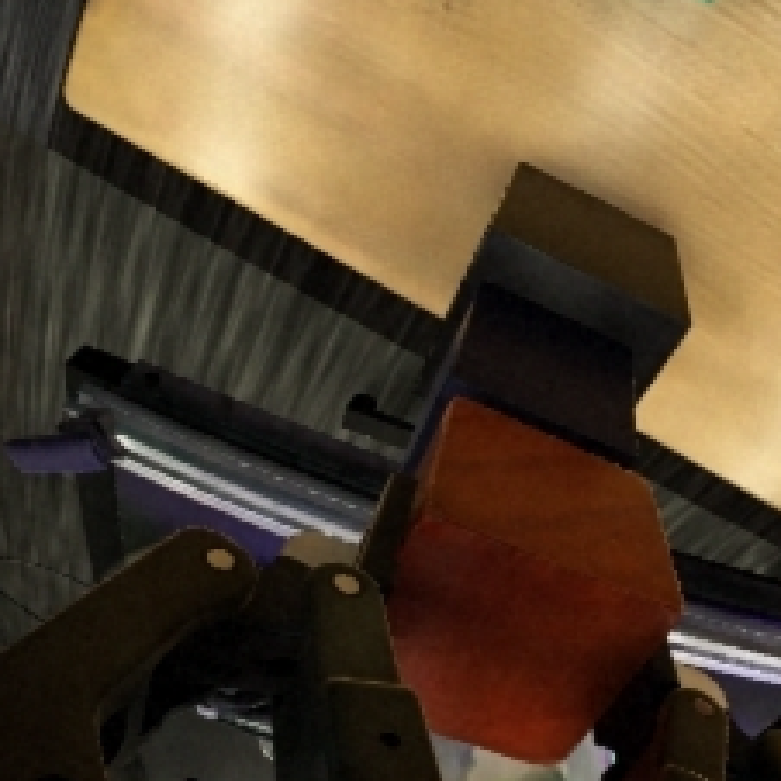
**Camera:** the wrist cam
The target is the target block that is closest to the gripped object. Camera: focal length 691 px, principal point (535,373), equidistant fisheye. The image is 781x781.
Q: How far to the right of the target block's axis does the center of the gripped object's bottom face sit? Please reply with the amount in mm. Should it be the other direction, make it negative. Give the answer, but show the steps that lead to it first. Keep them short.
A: Leading end at (507,520), target block at (502,486)
Gap along the axis ≈ 10.6 mm
Pushed straight on, it lands at (512,490)
Its miss has a component of 10.7 px to the right
Scale that way ≈ 3.97 px/mm
Offset = 10.7 / 3.97 = 2.7 mm
So: +2.7

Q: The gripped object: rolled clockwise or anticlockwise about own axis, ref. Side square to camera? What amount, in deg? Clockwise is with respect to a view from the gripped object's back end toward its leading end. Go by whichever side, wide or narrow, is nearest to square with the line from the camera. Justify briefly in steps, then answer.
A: Across its leading end, its midline runs from (411,479) to (597,556)
Square to the camera, that would run from (404,513) to (610,524)
So it's rolled about 23° clockwise
So: Clockwise, 23°

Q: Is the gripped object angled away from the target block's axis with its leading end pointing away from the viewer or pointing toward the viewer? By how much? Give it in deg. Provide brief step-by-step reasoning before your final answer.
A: If it were straight, the gripped object would be seen about 46° from end-on
It's seen about 32° from end-on
Its back end leans 46 - 32 = 14° toward the viewer, so its leading end points away from the viewer
So: Away, 14°

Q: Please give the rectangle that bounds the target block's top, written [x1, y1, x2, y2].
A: [383, 375, 637, 572]

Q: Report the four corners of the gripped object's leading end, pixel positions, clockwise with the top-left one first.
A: (454,389), (649,476), (551,625), (375,556)

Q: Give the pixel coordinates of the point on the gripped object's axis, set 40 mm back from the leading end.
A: (501,630)

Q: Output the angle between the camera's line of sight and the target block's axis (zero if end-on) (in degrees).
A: 44°

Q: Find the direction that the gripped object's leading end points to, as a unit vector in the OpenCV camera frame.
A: [-0.01, -0.34, 0.94]

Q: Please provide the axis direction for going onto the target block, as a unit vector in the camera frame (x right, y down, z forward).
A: [0.10, -0.55, 0.83]

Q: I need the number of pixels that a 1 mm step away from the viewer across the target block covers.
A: 2.9

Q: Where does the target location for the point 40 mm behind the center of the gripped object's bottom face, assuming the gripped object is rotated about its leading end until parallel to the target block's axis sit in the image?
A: (482,659)

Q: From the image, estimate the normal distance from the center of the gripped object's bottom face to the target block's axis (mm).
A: 2.8 mm
